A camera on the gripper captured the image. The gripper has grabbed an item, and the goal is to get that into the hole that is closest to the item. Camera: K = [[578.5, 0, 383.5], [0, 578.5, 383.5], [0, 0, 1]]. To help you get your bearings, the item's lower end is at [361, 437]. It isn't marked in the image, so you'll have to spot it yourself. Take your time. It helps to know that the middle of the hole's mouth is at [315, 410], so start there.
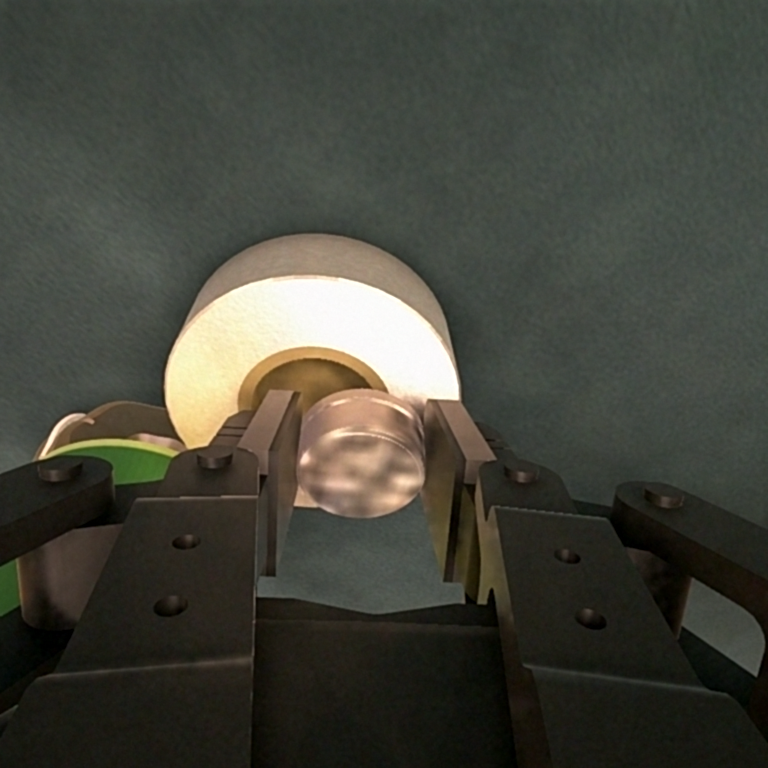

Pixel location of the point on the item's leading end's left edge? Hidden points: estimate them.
[298, 434]
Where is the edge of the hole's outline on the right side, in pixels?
[378, 413]
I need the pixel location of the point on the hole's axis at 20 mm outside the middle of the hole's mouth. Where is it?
[308, 473]
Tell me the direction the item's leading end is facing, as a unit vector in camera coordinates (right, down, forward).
[-0.02, -0.60, 0.80]
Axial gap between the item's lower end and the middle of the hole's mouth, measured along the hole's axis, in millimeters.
5.2 mm
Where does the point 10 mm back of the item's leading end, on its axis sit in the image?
[361, 469]
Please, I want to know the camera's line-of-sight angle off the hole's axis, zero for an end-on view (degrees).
39
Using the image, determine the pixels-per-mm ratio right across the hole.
4.4
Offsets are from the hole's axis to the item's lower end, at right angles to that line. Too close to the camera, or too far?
Too far.
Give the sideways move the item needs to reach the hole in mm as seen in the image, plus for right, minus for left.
-10.8 mm
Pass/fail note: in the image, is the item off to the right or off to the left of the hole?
Off to the right
